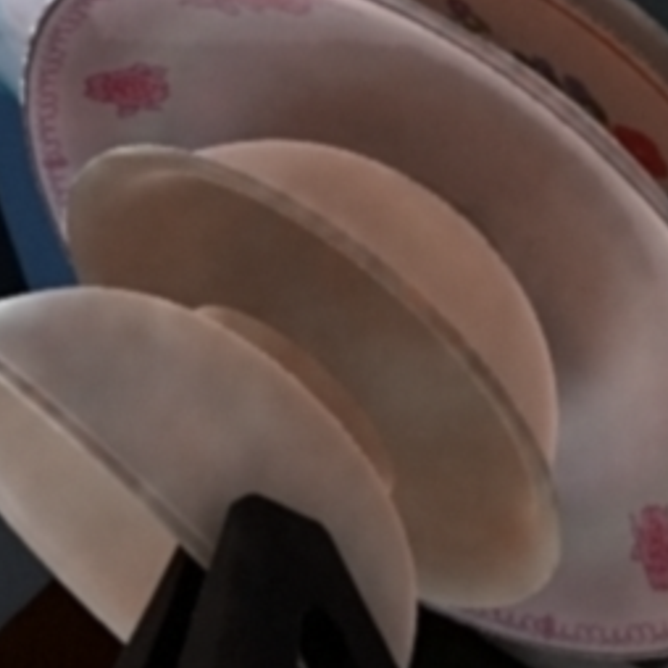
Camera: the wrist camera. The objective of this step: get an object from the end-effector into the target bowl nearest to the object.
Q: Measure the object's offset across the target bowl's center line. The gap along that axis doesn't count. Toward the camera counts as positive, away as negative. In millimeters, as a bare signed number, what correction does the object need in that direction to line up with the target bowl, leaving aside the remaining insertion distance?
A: -4.5
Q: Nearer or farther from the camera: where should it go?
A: farther
